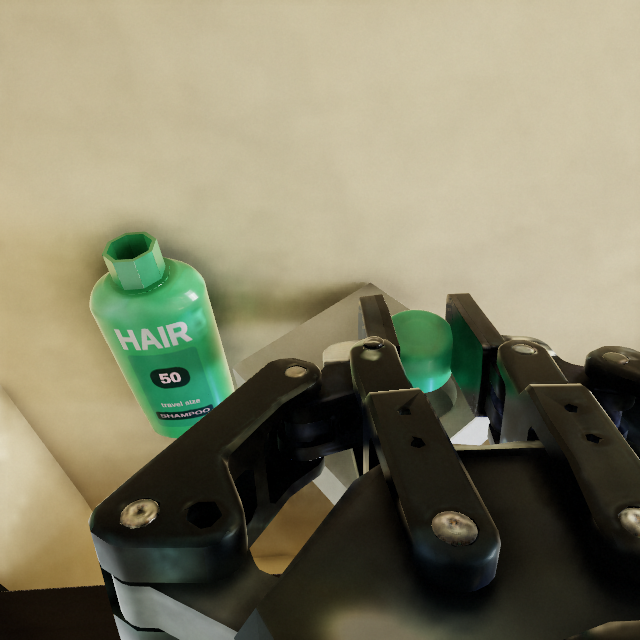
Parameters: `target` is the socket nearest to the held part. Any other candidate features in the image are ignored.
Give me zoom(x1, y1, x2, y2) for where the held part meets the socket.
zoom(340, 290, 500, 450)
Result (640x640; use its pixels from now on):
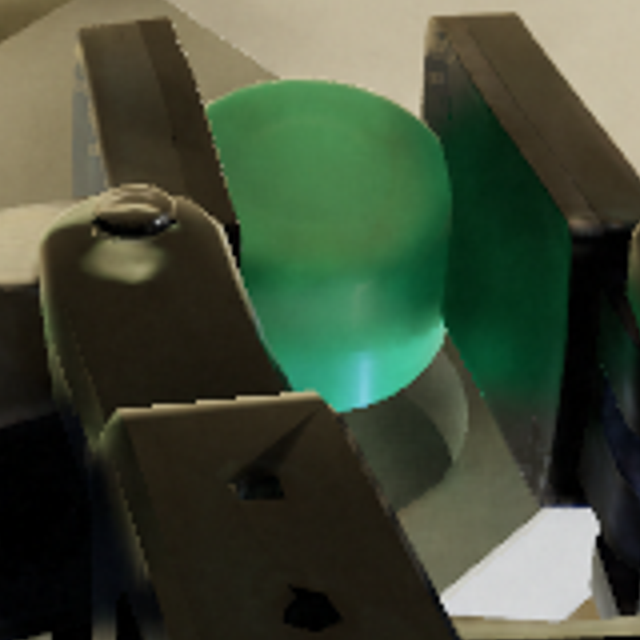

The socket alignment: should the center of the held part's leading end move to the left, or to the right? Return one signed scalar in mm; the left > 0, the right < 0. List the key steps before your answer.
Leading end at (298, 303), socket at (314, 402)
Gap along the axis ≈ 6.9 mm
Pushed straight in, it lands at (294, 358)
Its miss has a component of 24.2 px to the left
Scale that way ≈ 12.44 px/mm
Offset = 24.2 / 12.44 = 1.9 mm
Answer: -1.9

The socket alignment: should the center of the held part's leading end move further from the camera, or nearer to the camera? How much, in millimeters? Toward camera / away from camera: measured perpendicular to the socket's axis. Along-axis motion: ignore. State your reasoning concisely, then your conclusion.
Leading end at (298, 303), socket at (314, 402)
Gap along the axis ≈ 6.9 mm
Pushed straight in, it lands at (294, 358)
Its miss has a component of 41.1 px further from the camera
Scale that way ≈ 9.54 px/mm
Offset = 41.1 / 9.54 = 4.3 mm
Answer: 4.3 mm nearer

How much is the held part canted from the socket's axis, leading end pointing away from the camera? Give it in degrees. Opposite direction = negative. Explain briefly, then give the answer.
If it were straight, the held part would be seen about 41° from end-on
It's seen about 42° from end-on
Its rear end leans 42 - 41 = 1° further from the camera, so its leading end points nearer to the camera
Answer: -1

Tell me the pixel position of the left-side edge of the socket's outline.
(165, 387)

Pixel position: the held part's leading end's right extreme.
(447, 317)

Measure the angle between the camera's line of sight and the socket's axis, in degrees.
39

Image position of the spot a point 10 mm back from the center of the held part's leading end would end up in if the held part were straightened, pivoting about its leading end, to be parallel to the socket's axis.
(304, 218)

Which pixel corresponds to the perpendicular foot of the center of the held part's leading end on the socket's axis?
(319, 347)
